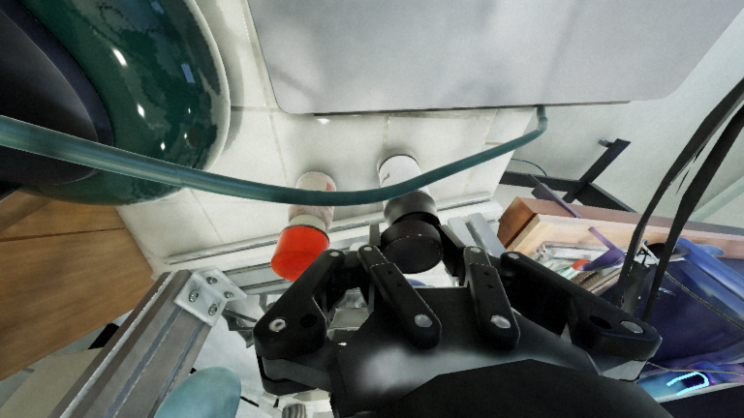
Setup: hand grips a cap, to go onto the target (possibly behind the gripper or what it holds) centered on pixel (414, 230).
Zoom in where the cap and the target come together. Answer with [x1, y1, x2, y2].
[350, 170, 460, 280]
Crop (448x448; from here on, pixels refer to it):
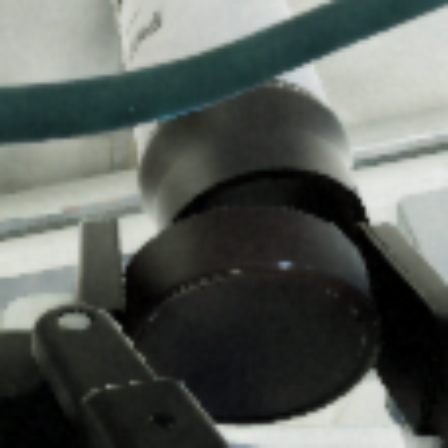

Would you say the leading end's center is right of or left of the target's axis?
Left

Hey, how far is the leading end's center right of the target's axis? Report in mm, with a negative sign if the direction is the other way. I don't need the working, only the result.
-6.5
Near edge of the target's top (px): [246, 172]
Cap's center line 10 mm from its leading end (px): [247, 337]
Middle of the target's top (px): [264, 248]
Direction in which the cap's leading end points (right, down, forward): [0.02, -0.65, 0.76]
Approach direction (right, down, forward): [-0.06, -0.65, 0.76]
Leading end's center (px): [240, 293]

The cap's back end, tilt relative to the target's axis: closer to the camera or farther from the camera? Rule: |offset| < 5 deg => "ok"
ok
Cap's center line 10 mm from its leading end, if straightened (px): [251, 337]
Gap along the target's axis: 9.4 mm
